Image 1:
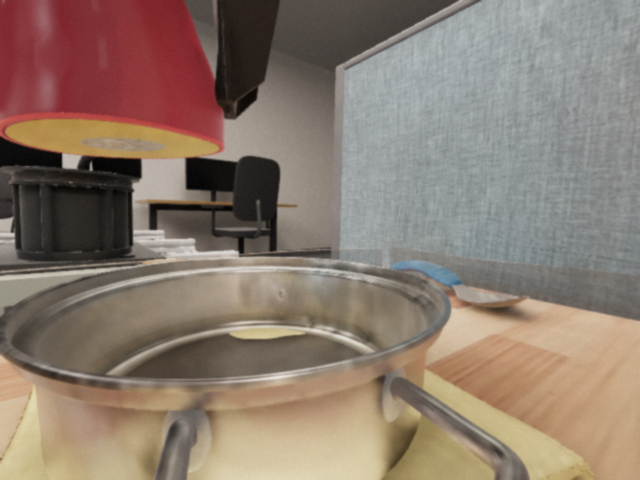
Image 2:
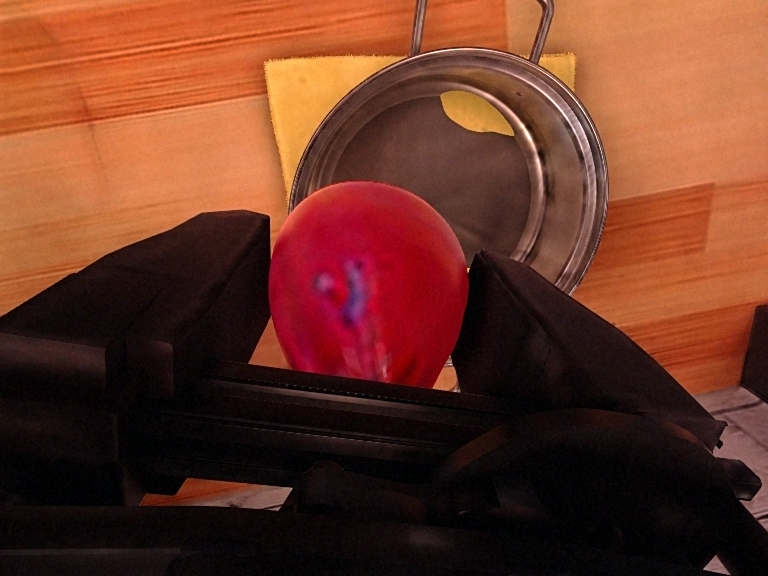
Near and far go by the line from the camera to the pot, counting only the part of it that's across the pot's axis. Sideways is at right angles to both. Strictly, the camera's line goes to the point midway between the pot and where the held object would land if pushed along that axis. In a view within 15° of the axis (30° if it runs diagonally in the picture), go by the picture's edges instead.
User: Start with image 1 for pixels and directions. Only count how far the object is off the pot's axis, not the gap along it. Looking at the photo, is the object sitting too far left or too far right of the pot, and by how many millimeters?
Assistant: Too far left, 29.8 mm

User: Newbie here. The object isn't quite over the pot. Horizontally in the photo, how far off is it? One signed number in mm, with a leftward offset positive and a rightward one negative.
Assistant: +29.8 mm

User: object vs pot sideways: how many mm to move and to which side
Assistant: 29.8 mm, right

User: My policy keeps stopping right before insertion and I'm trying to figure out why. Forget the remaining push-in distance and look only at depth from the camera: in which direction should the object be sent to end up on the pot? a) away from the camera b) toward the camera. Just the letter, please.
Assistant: a

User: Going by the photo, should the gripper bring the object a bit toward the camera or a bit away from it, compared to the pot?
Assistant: A bit away from the camera, 4.7 mm.

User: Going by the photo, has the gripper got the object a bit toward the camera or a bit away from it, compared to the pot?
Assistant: A bit toward the camera, 4.7 mm.

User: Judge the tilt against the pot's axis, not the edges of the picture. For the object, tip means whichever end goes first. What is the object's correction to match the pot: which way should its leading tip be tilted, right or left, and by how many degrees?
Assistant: Left, 3.3 degrees

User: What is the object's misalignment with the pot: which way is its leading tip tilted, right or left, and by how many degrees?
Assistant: Right, 3.3 degrees
